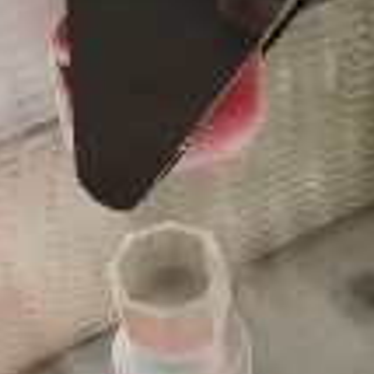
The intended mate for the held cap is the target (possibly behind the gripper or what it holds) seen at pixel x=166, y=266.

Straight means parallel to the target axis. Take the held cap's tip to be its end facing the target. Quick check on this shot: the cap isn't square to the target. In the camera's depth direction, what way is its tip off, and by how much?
Toward the camera, 15.5°
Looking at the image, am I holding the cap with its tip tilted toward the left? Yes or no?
Yes
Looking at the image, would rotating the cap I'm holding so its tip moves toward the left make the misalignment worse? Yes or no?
Yes
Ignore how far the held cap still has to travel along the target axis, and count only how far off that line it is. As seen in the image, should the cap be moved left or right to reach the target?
Left
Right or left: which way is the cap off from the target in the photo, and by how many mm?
Right, 2.0 mm
